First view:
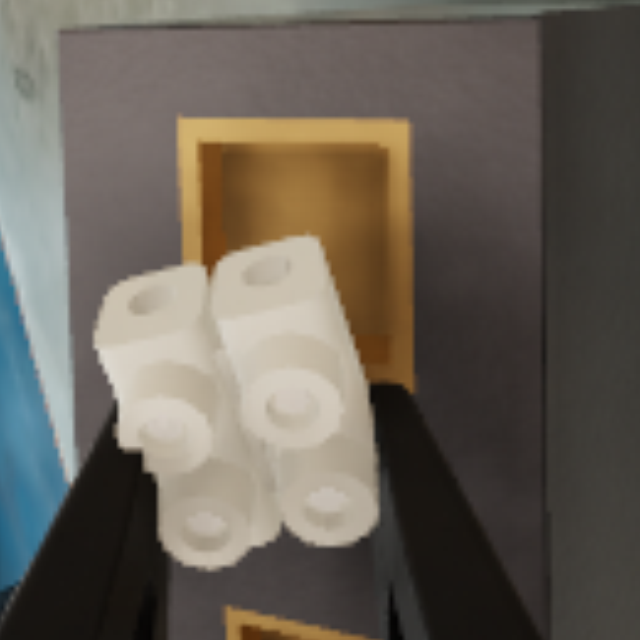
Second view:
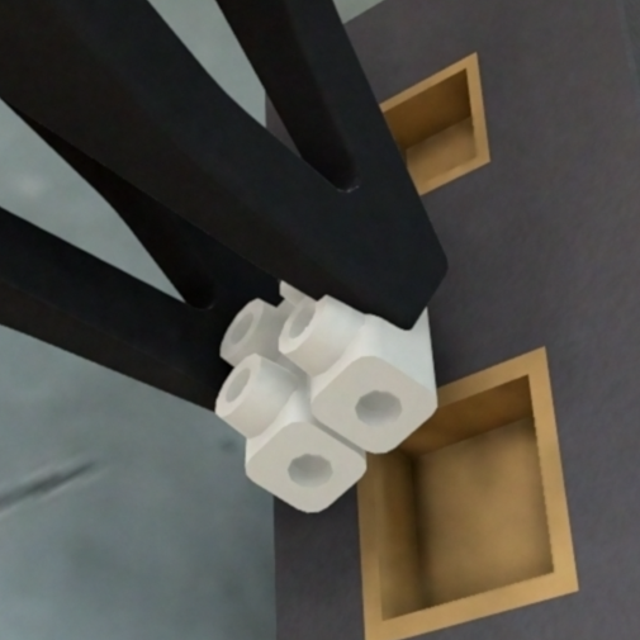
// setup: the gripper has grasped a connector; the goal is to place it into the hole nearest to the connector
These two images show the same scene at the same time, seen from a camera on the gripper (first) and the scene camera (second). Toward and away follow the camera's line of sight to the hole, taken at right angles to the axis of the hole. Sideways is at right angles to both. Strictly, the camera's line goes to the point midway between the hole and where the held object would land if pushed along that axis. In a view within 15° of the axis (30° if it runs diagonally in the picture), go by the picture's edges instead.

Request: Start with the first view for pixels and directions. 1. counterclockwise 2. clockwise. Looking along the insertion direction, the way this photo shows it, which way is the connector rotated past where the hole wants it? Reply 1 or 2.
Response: 1

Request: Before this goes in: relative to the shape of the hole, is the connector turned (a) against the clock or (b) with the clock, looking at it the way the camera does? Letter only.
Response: a

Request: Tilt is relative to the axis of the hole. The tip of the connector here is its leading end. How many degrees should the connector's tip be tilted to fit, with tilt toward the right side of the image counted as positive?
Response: 15°

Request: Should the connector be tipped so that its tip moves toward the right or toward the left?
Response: Its tip should move toward the right.

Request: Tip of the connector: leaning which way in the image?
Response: Left

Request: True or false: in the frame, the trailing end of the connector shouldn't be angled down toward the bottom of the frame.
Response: True

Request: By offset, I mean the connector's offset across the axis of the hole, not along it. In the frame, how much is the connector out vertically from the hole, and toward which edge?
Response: 6 mm, toward the bottom edge

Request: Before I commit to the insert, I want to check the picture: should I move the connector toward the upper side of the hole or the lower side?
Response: Move it toward the upper side in the picture.

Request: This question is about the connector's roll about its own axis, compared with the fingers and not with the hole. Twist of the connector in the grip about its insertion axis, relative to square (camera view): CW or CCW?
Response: CCW

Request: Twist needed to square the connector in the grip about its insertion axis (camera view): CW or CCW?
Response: CW

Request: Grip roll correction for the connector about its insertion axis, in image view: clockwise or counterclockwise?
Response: clockwise
